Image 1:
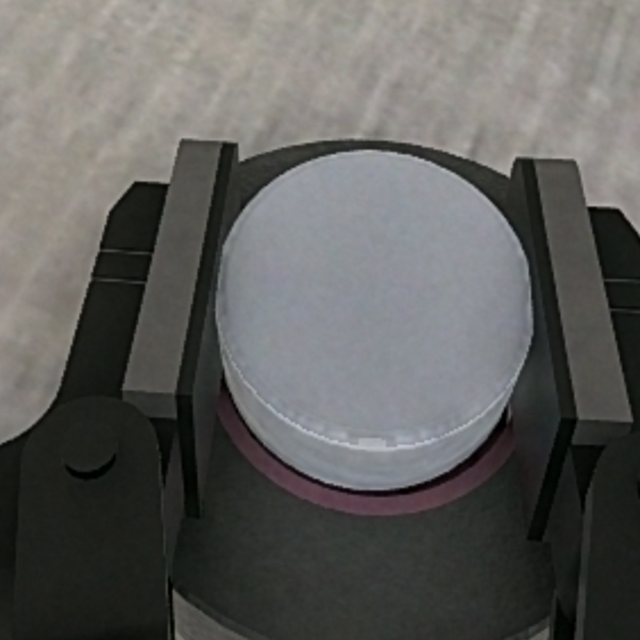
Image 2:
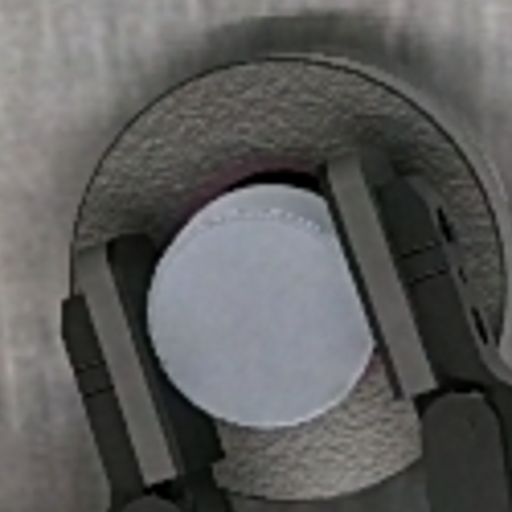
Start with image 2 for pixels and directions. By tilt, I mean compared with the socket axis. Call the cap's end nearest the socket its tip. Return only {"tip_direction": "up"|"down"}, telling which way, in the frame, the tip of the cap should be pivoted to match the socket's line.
{"tip_direction": "down"}
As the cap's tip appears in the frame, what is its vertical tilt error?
Tip tilted up
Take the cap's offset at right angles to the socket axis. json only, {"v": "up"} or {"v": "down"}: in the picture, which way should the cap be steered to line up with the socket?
{"v": "up"}
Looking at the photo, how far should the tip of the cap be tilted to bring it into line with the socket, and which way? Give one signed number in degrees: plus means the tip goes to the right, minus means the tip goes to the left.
3°
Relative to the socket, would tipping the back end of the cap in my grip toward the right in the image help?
No
